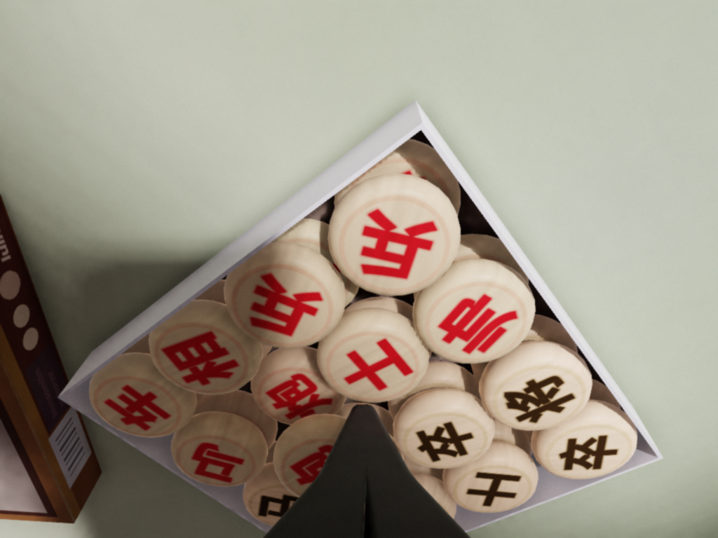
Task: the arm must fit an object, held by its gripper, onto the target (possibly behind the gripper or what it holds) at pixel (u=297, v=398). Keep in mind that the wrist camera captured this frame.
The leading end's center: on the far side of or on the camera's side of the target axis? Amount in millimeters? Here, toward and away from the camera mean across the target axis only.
Far side, 8 mm

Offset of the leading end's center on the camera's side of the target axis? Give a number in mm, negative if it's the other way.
-8

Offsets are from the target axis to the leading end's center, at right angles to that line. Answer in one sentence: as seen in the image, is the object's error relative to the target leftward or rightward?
Its error is rightward.

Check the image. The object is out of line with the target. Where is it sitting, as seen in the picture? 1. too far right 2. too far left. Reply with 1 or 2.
1

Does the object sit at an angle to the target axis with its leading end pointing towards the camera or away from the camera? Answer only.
Away

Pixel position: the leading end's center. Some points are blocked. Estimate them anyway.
(327, 447)

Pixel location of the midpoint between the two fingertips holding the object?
(362, 425)

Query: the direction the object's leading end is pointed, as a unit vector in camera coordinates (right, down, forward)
[0.02, -0.42, 0.91]

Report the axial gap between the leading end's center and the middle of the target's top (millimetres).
9 mm

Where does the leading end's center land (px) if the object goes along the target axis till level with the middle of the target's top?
(329, 421)
